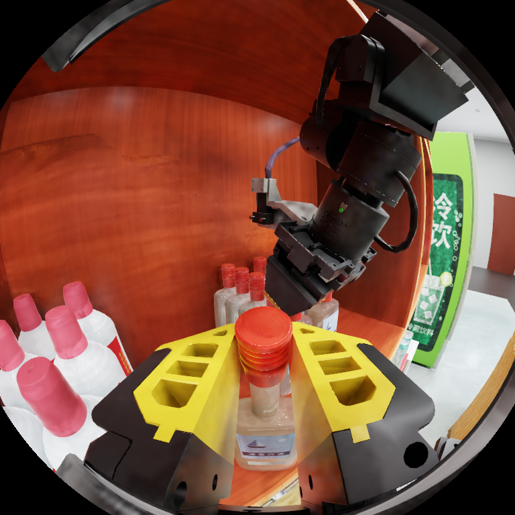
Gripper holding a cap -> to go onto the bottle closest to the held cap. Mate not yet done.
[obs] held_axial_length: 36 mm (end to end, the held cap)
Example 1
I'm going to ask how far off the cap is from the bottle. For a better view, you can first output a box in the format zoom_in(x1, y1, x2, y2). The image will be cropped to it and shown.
zoom_in(150, 270, 350, 470)
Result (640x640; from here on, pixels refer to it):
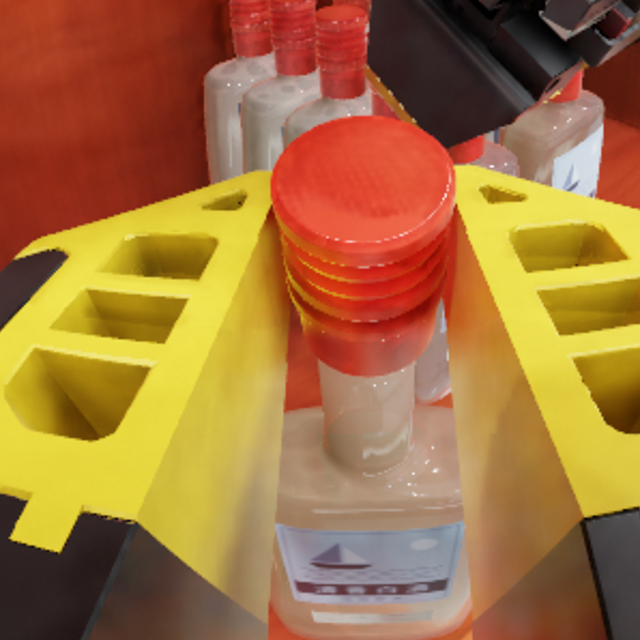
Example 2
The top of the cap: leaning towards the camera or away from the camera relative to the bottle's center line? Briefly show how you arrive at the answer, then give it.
Bottom at [368, 321]
30 mm back along its center line: [364, 207]
If it were straight, that would be at [364, 167]
The difference has a component of 32.8 px towards the camera
At about 4.22 px/mm, that's 32.8 / 4.22 = 7.8 mm
Its top leans asin(7.8 / 30) = 15° that way, so its bottom points away from the camera
=> Towards
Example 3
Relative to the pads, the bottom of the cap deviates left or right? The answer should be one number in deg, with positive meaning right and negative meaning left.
0
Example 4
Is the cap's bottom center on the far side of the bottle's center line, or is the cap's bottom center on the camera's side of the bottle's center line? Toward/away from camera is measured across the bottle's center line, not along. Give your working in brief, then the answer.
Bottom at [368, 321], bottle at [366, 351]
Gap along the axis ≈ 19.0 mm
Pushed straight on, it lands at [370, 392]
Its miss has a component of 40.9 px towards the camera
Scale that way ≈ 3.98 px/mm
Offset = 40.9 / 3.98 = 10.3 mm
=> Camera's side
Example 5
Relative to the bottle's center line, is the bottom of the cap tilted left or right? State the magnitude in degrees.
0 deg
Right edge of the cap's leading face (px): [434, 318]
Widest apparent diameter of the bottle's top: 98 px
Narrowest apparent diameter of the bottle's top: 69 px
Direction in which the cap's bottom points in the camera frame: [0.05, 0.87, 0.48]
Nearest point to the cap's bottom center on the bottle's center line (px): [364, 280]
